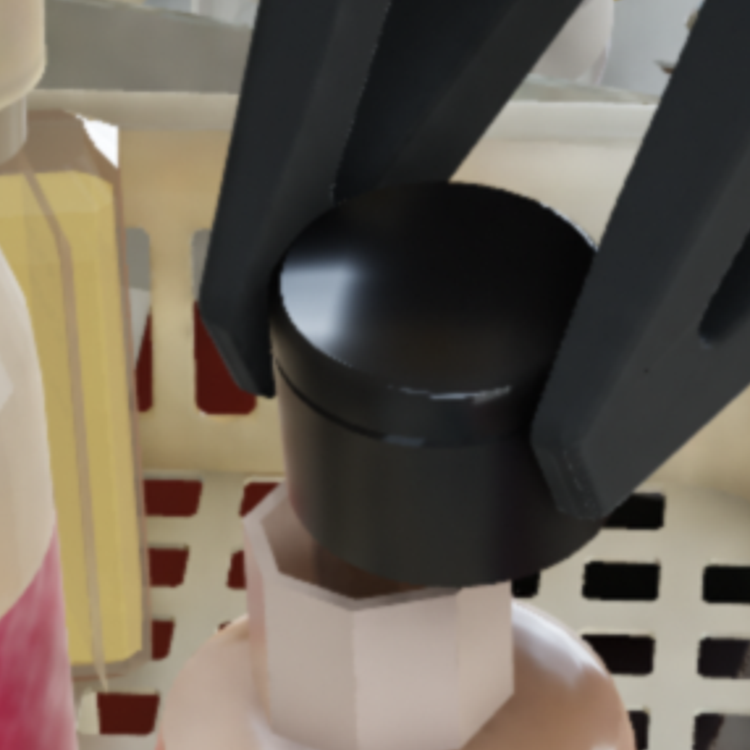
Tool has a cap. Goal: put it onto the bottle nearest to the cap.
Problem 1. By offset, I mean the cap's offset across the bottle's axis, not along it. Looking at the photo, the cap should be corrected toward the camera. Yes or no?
No

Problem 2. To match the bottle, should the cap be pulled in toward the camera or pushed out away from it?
Pushed out

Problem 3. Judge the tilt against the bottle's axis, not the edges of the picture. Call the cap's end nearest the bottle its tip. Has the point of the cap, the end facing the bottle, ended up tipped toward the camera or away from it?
Away from it

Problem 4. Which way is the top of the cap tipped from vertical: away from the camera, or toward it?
toward

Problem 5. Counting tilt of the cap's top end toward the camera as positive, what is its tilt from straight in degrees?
6°

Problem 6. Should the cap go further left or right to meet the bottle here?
left
